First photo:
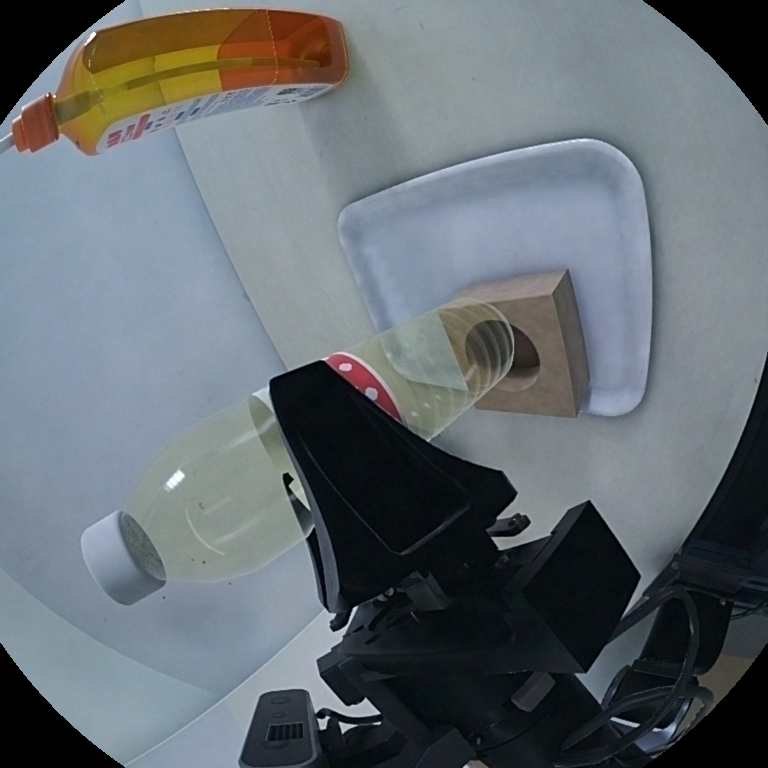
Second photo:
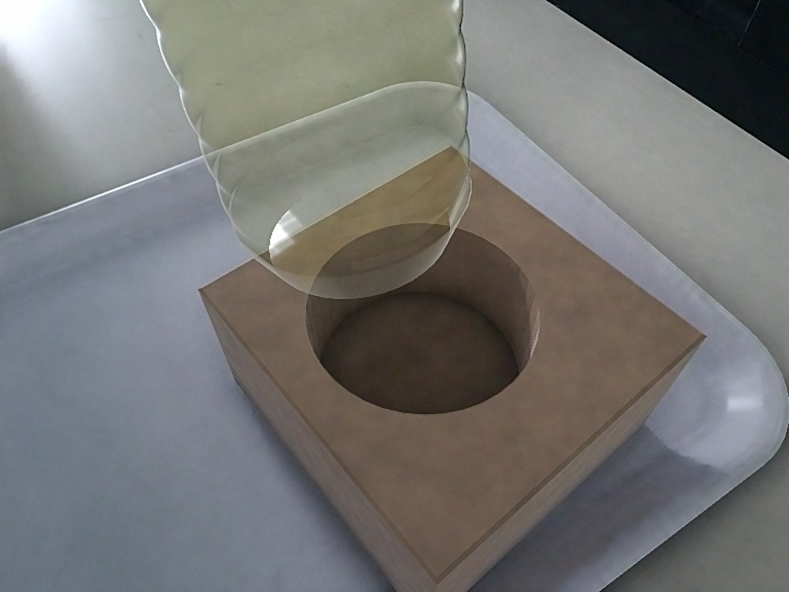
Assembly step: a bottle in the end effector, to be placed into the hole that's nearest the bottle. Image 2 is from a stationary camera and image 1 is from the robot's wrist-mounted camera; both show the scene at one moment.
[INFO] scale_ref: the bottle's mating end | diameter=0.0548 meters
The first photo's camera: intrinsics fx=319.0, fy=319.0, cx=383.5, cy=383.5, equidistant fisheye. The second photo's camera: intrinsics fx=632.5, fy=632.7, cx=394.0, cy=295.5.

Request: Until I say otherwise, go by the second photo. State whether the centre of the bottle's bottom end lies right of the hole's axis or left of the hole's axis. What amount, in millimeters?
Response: left, 15.1 mm
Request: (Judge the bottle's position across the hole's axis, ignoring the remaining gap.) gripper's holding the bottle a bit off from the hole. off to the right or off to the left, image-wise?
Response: to the left
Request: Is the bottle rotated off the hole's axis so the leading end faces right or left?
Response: right
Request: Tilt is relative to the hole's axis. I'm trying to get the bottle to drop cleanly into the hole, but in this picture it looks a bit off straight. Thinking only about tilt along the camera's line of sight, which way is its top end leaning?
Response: Away from the camera
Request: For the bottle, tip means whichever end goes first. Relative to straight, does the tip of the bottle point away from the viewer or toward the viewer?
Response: toward
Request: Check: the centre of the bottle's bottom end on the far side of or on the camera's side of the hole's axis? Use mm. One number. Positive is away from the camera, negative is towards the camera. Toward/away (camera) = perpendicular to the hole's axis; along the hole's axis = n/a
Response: 15.5
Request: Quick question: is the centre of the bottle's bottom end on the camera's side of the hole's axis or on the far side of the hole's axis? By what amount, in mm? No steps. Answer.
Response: far side, 15.5 mm
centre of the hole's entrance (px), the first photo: [501, 357]
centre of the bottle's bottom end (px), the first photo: [482, 336]
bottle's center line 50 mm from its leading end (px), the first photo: [432, 368]
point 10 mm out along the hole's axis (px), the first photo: [494, 365]
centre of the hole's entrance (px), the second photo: [422, 308]
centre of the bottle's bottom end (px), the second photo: [358, 232]
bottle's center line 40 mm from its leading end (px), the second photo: [325, 77]
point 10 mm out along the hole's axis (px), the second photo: [423, 282]
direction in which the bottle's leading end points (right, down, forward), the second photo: [0.12, 0.68, 0.72]
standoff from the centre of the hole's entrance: 9.9 mm
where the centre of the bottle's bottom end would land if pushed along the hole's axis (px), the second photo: [360, 258]
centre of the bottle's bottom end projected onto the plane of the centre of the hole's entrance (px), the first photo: [489, 329]
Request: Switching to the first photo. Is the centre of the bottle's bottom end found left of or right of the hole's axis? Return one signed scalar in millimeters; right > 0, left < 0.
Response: -18.0
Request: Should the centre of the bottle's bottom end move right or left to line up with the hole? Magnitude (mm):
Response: right, 18.0 mm
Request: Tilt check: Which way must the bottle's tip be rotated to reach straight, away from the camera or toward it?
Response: The tip must be rotated 5° toward the camera.
